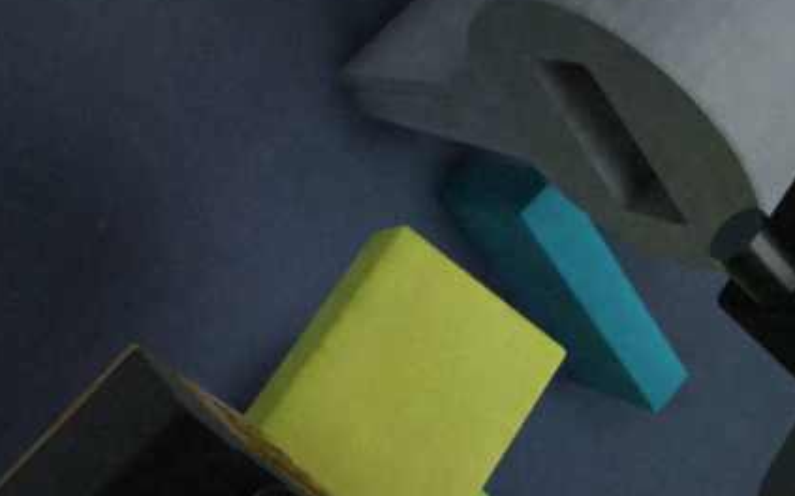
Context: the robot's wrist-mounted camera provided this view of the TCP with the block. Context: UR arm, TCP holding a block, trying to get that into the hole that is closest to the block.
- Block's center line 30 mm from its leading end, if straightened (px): [328, 447]

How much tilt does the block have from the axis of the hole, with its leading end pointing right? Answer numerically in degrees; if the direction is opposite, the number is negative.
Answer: -8
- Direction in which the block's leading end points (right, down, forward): [0.52, -0.78, 0.34]

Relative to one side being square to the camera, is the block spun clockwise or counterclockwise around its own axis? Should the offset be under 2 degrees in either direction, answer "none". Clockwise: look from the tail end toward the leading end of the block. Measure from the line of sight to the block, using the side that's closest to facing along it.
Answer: Clockwise
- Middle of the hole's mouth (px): [607, 142]
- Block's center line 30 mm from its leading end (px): [353, 466]
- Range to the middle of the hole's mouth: 20.0 cm
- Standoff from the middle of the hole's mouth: 32.3 mm

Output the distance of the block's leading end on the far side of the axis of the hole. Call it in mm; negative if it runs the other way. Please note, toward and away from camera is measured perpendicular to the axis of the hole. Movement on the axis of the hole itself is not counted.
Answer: -2.0

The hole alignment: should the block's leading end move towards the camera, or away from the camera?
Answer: Away

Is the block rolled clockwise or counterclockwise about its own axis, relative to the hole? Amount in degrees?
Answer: Counterclockwise, 20 degrees

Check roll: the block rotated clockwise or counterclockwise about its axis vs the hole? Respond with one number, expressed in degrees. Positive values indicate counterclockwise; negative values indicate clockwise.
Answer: 20
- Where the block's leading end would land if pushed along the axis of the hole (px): [610, 137]
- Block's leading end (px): [472, 288]
